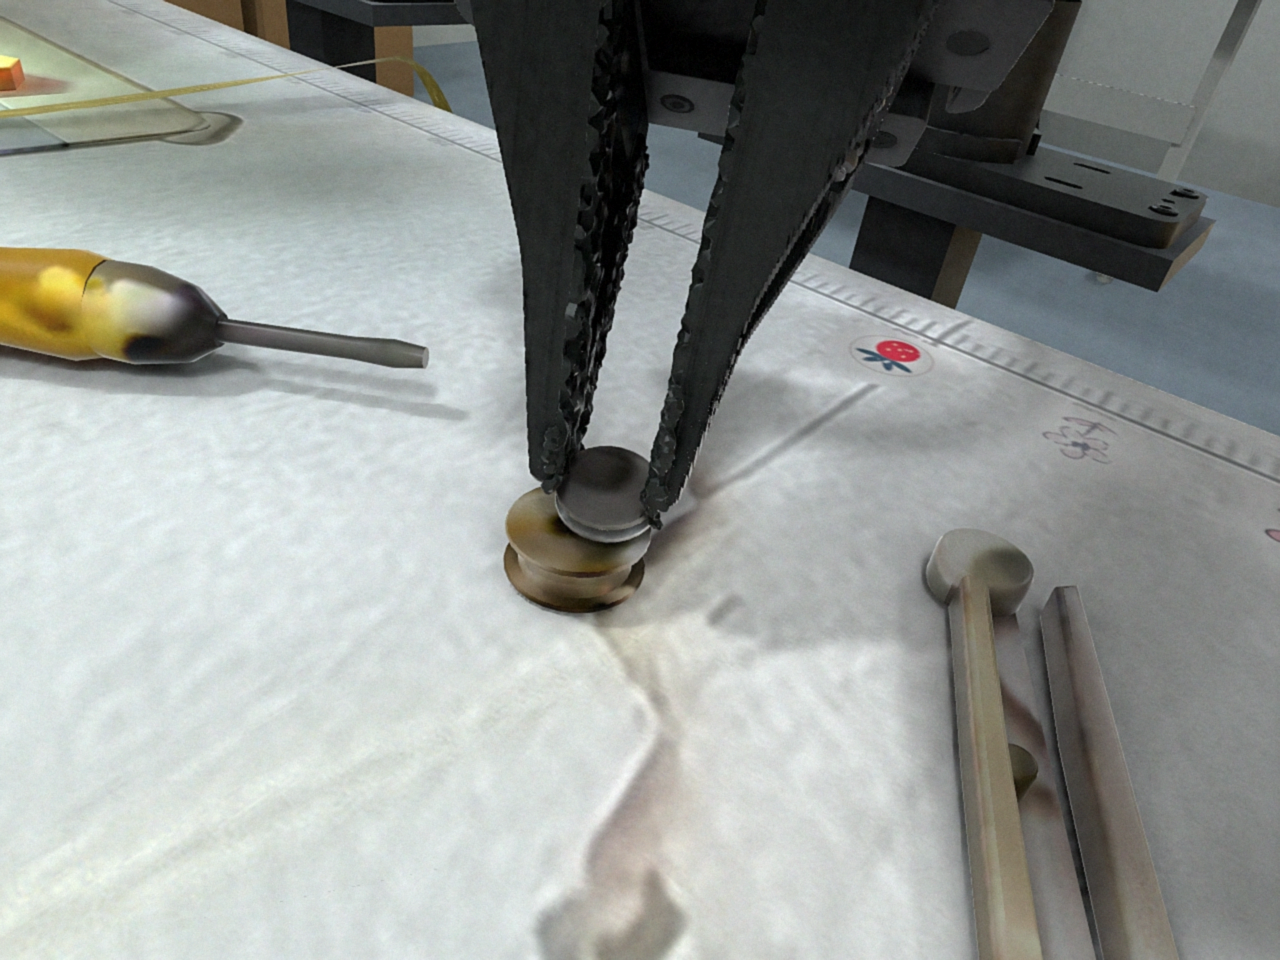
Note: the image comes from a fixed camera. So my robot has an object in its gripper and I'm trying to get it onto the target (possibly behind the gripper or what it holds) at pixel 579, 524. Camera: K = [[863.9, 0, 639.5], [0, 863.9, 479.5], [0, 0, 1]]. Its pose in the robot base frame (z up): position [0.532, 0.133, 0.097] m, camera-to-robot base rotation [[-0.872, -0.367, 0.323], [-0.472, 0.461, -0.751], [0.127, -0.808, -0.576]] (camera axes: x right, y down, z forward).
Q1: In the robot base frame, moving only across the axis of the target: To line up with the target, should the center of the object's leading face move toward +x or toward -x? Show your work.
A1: Move to the right ≈ -4.1 mm, along [-0.89, -0.45, 0.00]
Move away from the viewer ≈ -2.5 mm, along [0.45, -0.89, 0.00]
x: -4.1 × -0.89 + -2.5 × 0.45 = 2.5 mm
So: +x
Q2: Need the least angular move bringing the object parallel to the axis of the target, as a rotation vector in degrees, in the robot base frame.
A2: [14, 4, 0]
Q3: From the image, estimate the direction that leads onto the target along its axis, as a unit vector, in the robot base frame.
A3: [0.00, 0.00, -1.00]
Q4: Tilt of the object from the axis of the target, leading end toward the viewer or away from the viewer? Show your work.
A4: If it were straight, the object would be seen about 53° from end-on
It's seen about 39° from end-on
Its top leans 53 - 39 = 14° toward the viewer, so its leading end points away from the viewer
So: away
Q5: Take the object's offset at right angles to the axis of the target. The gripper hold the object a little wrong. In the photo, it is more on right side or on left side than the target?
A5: Right side
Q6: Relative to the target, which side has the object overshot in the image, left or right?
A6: Right
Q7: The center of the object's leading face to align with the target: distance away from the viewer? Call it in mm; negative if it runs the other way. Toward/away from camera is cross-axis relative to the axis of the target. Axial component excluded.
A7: -2.5
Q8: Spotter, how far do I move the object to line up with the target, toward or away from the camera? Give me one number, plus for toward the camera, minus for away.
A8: +2.5 mm
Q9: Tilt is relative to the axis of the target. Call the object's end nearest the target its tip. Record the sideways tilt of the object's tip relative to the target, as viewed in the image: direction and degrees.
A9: Right, 2°
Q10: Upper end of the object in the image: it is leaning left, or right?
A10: left
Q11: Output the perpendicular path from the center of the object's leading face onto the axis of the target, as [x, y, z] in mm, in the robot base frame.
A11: [2.6, 4.1, 0.0]
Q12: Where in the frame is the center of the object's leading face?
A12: (607, 500)
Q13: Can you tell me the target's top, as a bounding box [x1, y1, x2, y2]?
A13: [505, 481, 650, 573]
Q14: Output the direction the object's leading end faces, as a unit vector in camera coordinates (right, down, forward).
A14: [-0.08, 0.65, 0.76]
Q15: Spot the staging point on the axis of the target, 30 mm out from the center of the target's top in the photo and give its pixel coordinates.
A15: (597, 360)
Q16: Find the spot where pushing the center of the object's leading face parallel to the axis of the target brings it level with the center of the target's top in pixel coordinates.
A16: (605, 518)
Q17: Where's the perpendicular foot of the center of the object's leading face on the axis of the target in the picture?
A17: (580, 507)
